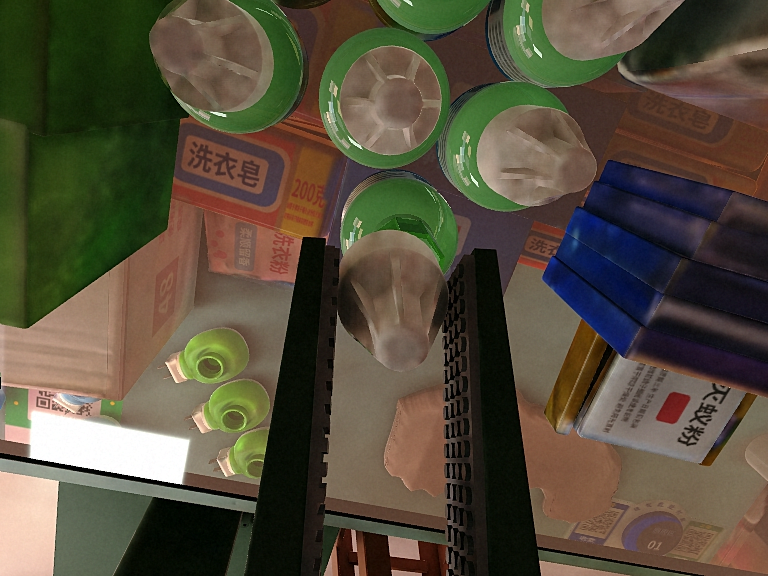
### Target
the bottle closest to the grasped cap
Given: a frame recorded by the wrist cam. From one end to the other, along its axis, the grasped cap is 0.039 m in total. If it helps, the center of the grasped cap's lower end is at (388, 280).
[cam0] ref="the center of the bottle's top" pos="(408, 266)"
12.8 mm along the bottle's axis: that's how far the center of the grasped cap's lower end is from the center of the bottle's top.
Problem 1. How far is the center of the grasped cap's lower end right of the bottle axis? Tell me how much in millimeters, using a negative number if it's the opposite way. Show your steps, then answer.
Leading end at (388, 280), bottle at (408, 266)
Gap along the axis ≈ 12.8 mm
Pushed straight on, it lands at (385, 264)
Its miss has a component of 21.4 px left
Scale that way ≈ 3.48 px/mm
Offset = 21.4 / 3.48 = 6.1 mm
So: -6.1

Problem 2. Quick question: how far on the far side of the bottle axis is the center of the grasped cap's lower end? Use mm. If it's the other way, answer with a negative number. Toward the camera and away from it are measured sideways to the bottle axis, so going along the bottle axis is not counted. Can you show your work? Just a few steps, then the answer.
Leading end at (388, 280), bottle at (408, 266)
Gap along the axis ≈ 12.8 mm
Pushed straight on, it lands at (385, 264)
Its miss has a component of 7.7 px toward the camera
Scale that way ≈ 3.27 px/mm
Offset = 7.7 / 3.27 = 2.4 mm
So: -2.4
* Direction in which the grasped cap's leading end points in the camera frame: [-0.06, -0.35, 0.94]
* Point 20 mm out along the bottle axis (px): (417, 292)
